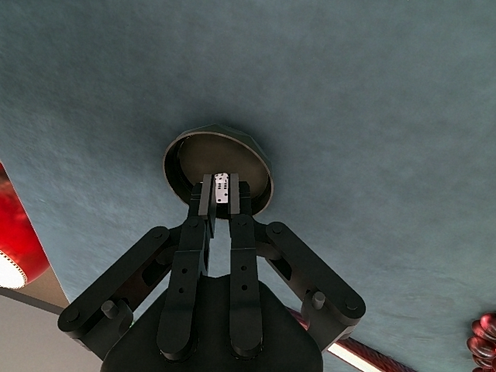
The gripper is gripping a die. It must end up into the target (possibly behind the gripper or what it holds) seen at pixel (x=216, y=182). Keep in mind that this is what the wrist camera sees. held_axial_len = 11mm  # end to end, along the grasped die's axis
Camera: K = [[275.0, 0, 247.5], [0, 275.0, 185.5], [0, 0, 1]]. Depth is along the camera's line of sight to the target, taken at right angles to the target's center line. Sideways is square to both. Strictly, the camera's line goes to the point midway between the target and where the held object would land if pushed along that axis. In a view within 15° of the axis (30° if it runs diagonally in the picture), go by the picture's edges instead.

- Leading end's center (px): (223, 188)
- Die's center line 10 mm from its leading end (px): (222, 196)
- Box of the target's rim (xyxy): [165, 133, 271, 219]
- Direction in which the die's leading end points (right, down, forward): [-0.04, -0.57, 0.82]
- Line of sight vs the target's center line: 45°
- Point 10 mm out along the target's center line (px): (212, 191)
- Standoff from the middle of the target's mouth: 5 mm
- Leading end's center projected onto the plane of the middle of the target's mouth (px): (225, 183)
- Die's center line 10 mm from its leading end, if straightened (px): (219, 197)

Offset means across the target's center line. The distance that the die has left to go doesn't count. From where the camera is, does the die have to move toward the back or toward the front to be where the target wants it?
back

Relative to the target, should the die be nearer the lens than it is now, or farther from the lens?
Farther

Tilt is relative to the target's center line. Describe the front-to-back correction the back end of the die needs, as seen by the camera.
Leaning away from the camera

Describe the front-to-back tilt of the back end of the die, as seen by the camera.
Leaning toward the camera

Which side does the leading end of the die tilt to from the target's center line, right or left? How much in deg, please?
11° left
